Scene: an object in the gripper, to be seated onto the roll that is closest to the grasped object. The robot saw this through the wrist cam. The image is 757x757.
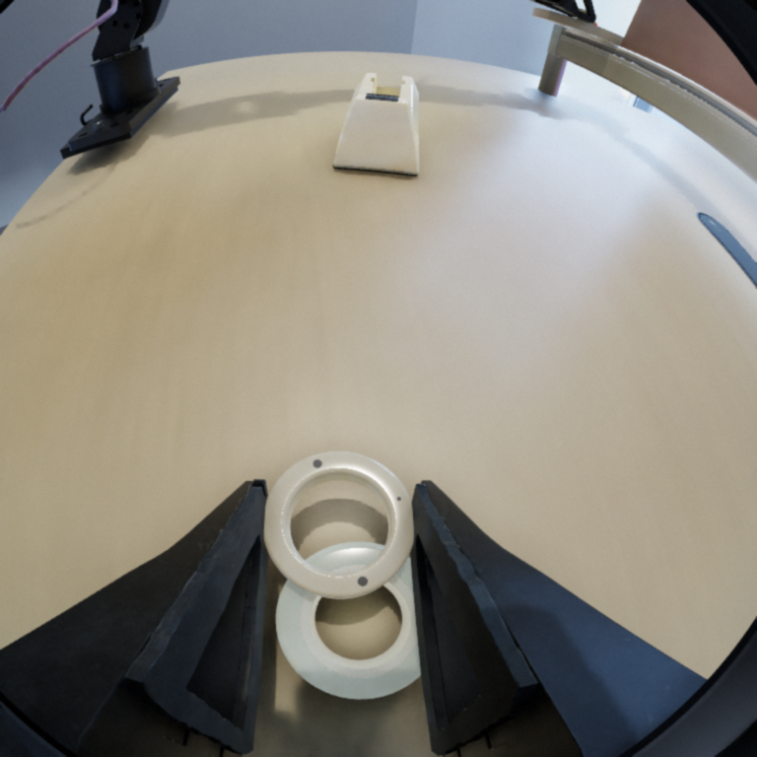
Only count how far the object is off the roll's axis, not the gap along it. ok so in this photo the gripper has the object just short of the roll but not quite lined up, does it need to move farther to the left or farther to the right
farther to the right
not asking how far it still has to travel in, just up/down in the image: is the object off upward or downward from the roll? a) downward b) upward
b
